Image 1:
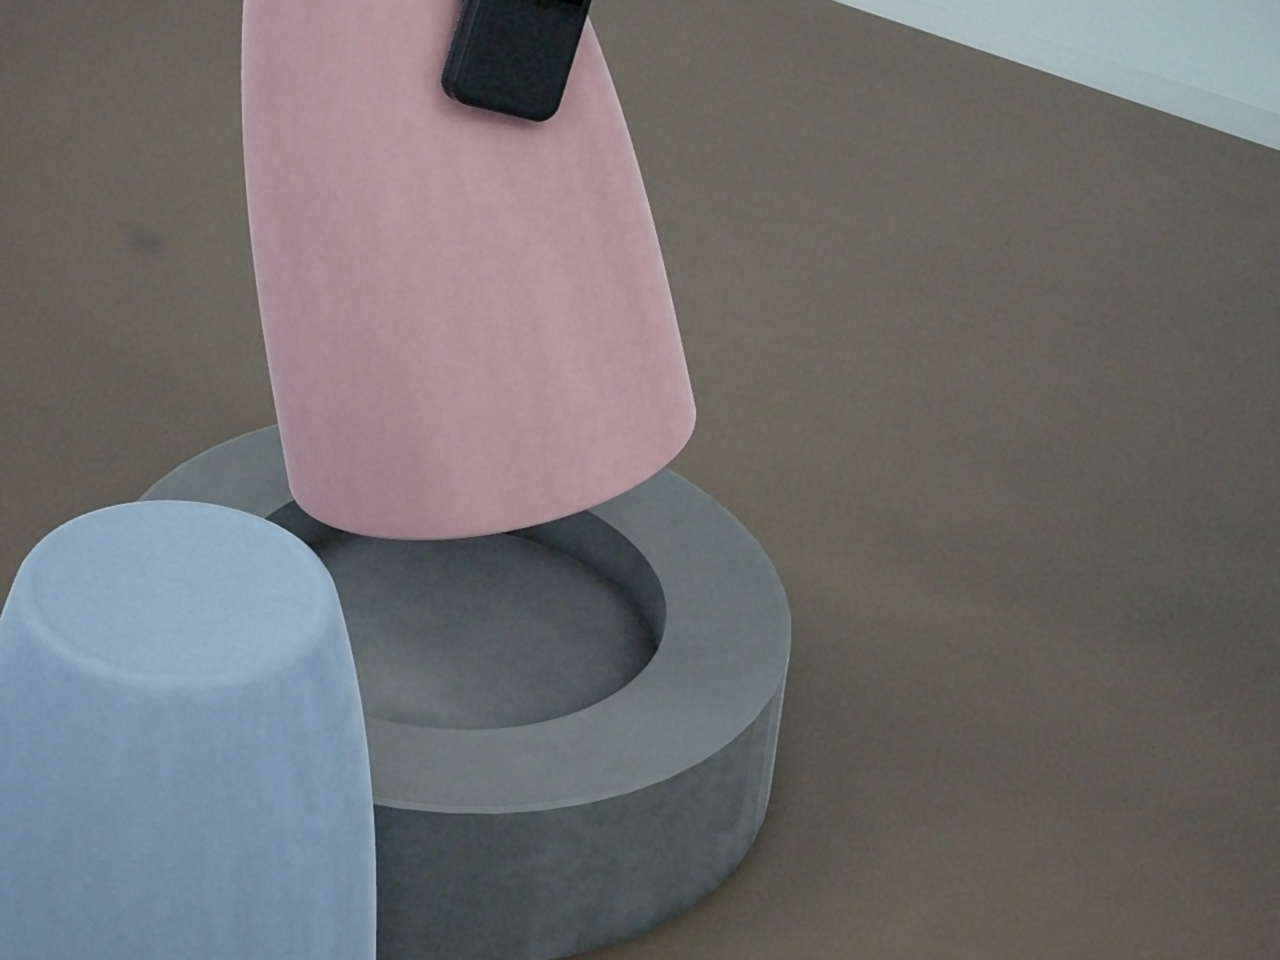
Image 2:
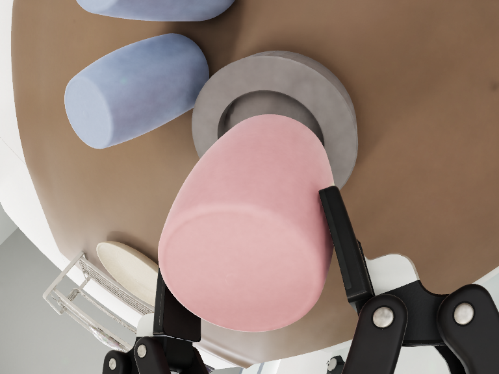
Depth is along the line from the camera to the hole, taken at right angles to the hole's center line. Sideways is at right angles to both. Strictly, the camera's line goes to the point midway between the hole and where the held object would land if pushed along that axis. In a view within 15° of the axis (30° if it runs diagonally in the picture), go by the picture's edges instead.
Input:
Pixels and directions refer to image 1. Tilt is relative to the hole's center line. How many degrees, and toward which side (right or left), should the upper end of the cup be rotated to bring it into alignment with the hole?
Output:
15° to the right

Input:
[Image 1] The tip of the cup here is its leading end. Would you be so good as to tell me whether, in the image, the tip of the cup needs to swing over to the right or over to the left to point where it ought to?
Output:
It needs to swing 15° over to the left.

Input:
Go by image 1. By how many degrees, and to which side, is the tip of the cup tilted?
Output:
15° to the right

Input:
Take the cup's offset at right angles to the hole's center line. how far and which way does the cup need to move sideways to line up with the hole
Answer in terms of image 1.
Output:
6.0 mm left

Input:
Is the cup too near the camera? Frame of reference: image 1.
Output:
No

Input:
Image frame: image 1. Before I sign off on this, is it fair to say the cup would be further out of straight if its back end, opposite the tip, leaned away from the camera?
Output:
Yes

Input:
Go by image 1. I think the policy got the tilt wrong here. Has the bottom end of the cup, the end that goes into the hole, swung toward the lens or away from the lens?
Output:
toward

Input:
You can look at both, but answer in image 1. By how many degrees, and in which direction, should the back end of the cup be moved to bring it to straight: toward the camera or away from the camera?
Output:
9°, toward the camera
